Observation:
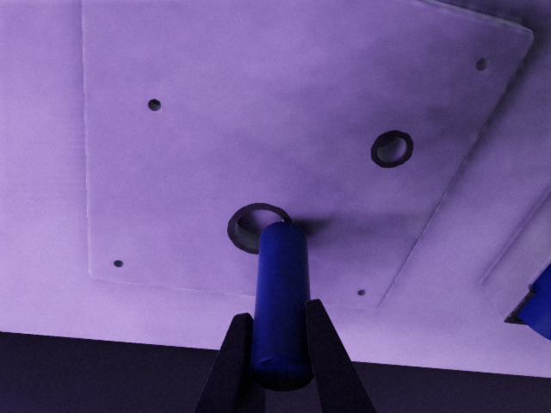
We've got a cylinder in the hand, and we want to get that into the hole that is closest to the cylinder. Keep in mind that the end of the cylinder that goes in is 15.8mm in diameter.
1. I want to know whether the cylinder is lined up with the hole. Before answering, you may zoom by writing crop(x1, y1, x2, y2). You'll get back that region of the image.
crop(140, 130, 400, 390)
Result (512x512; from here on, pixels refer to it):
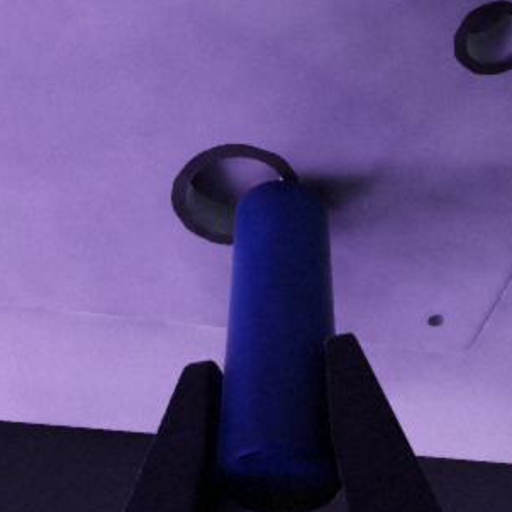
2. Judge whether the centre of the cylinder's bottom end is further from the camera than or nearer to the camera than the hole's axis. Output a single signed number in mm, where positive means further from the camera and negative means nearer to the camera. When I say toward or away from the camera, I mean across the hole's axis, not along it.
3
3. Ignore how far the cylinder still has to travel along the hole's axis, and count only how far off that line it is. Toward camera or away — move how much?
3 mm toward the camera.
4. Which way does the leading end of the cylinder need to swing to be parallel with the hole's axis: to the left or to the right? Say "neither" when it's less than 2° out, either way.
left
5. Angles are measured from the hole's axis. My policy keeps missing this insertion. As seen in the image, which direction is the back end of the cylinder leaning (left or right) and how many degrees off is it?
Left, 5 degrees
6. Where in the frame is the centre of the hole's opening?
(236, 197)
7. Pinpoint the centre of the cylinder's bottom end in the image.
(282, 214)
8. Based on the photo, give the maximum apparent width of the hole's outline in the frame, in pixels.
101 px
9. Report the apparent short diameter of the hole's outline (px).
77 px
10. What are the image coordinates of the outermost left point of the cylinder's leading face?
(235, 215)
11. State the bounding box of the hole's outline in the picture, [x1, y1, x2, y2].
[186, 157, 286, 234]
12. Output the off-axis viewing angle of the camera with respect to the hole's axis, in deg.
40°
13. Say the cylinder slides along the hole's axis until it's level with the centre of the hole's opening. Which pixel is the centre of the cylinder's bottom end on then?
(281, 206)
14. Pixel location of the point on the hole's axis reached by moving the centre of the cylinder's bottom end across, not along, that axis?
(237, 204)
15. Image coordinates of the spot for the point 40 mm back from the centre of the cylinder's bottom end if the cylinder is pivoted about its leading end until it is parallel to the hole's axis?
(306, 415)
